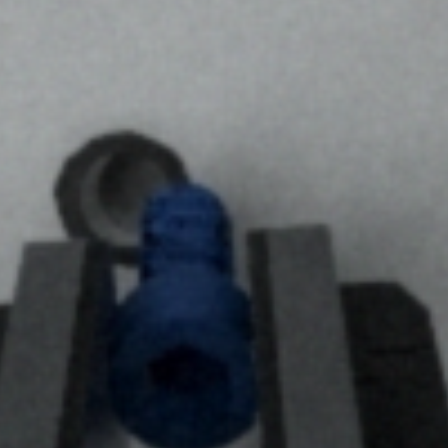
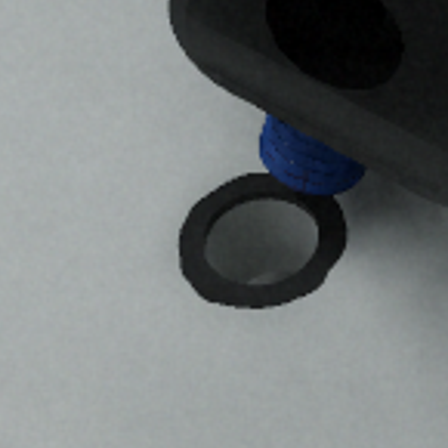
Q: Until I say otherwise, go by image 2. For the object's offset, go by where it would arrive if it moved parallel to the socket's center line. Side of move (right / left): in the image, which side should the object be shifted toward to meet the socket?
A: Left
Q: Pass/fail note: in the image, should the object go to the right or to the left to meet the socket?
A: To the left
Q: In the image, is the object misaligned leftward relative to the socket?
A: No
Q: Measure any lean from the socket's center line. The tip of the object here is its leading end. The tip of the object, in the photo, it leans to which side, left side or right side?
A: left
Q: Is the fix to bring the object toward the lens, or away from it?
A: Toward the lens, 3.7 mm.
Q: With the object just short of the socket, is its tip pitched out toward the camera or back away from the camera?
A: Back away from the camera
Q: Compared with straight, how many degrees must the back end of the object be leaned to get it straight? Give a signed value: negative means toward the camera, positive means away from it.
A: +7.3°
